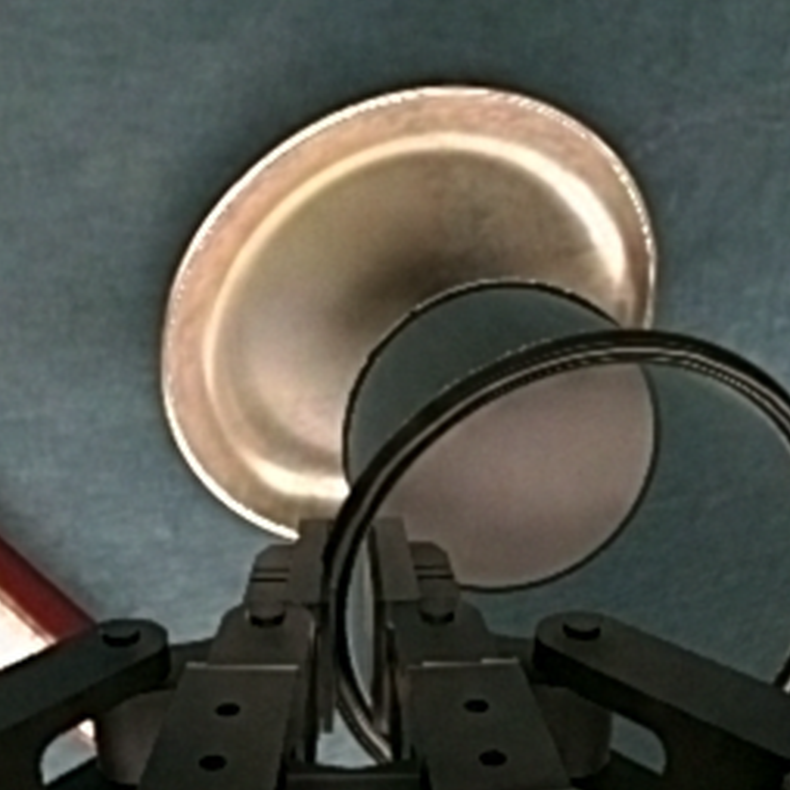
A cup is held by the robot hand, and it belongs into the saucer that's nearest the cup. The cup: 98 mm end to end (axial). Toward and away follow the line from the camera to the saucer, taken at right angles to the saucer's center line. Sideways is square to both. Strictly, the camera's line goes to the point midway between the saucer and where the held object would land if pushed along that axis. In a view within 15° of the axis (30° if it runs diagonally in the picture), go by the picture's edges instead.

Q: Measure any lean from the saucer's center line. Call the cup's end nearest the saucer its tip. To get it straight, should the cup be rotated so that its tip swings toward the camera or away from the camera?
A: Toward the camera
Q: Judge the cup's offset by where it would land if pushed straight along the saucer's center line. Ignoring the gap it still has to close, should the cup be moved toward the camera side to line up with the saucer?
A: Yes
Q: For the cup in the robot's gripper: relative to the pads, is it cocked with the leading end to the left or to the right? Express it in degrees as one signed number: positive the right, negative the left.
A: -1
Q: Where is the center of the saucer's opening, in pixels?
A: [430, 347]
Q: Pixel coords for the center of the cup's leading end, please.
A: [503, 441]
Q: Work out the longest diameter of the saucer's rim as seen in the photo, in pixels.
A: 504 px
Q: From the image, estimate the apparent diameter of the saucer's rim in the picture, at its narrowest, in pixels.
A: 408 px
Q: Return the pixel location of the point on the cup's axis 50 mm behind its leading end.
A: [548, 511]
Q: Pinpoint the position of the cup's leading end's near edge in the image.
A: [415, 307]
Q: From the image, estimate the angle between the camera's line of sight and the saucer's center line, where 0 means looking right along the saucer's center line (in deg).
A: 38°
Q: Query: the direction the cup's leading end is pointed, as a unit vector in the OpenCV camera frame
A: [0.00, -0.25, 0.97]
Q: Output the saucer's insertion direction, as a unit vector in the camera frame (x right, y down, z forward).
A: [-0.25, -0.56, 0.79]
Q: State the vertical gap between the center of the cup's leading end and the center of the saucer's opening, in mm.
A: 22.3 mm
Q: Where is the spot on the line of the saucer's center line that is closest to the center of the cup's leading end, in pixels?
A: [461, 394]
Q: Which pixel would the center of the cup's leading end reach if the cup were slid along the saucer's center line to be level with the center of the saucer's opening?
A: [472, 393]
